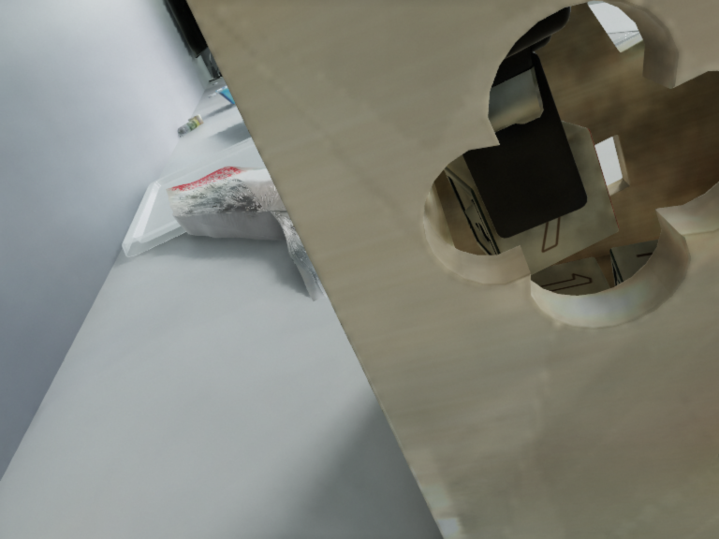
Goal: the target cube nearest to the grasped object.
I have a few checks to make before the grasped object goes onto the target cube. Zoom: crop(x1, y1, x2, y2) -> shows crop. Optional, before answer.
crop(450, 150, 690, 390)
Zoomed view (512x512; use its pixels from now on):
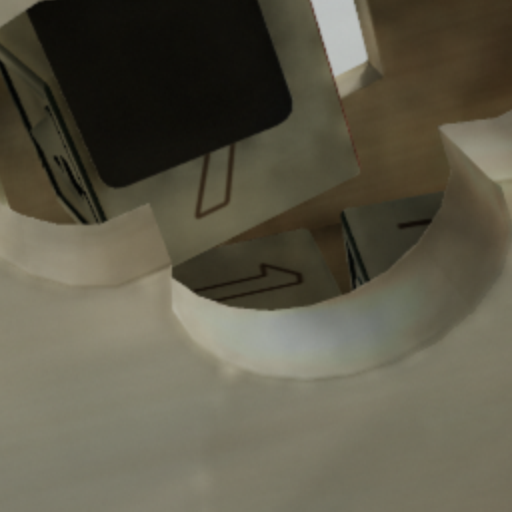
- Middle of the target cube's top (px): [223, 301]
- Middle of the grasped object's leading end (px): [196, 190]
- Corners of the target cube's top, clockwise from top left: [106, 268], [308, 223], [370, 342], [127, 388]
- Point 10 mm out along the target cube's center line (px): [210, 243]
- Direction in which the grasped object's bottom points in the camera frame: [0.47, 0.78, 0.41]
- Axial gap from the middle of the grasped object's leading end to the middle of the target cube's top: 18.6 mm
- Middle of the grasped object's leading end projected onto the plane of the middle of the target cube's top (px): [220, 300]
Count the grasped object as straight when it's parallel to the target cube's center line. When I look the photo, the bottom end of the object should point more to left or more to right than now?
left
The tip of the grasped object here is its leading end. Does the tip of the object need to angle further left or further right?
Further left
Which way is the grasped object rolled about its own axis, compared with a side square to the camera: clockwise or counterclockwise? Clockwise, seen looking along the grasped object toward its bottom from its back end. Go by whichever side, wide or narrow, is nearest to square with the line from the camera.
Counterclockwise
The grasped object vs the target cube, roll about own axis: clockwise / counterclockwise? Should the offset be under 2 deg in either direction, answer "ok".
Counterclockwise
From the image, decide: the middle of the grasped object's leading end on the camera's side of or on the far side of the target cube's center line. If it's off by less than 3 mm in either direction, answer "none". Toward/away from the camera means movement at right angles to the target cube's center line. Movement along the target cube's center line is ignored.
none
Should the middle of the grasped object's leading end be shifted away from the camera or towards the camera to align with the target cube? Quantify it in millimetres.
Towards, 0.2 mm
